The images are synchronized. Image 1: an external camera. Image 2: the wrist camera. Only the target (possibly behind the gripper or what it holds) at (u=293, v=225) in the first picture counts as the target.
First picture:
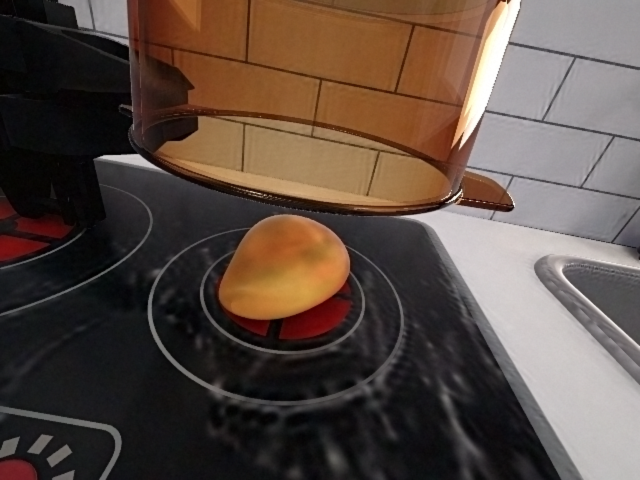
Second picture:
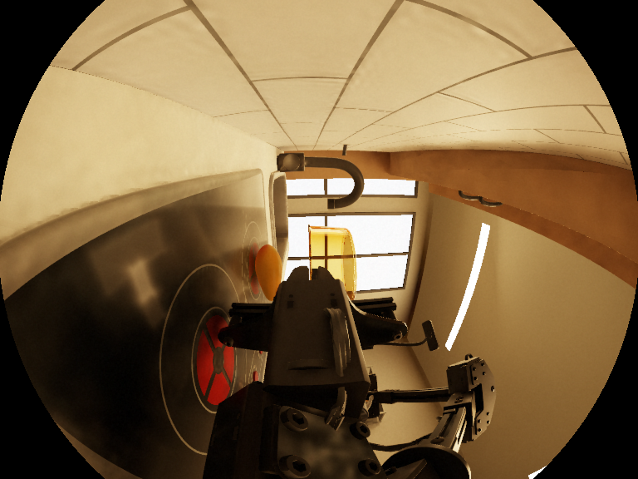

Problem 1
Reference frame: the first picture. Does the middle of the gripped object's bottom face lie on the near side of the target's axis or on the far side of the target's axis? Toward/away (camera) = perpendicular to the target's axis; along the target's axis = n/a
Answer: near side
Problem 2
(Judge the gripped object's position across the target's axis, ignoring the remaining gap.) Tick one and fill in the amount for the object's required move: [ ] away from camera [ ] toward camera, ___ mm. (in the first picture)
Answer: Away from camera, 2.4 mm
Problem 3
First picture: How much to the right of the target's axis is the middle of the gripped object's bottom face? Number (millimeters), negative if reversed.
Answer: 0.6
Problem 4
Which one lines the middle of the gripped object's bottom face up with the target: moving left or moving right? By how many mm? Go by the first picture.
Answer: left, 0.6 mm
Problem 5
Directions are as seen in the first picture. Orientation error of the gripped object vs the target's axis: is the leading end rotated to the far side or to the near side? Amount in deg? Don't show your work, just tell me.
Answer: far side, 0.2°
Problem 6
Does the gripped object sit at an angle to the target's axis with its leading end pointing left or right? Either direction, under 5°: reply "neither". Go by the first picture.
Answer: neither
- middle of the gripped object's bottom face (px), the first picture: (306, 148)
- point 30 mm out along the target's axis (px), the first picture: (306, 133)
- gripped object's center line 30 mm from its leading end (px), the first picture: (326, 18)
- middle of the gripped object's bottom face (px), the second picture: (309, 269)
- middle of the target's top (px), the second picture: (281, 268)
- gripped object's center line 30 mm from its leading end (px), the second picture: (340, 267)
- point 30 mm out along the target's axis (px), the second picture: (313, 267)
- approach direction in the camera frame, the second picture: [-1.00, 0.03, -0.05]
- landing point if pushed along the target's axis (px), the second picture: (282, 269)
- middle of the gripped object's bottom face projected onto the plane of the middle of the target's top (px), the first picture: (294, 229)
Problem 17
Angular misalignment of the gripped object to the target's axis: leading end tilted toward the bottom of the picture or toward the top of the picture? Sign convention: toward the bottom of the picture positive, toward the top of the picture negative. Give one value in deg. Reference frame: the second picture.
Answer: -0.1
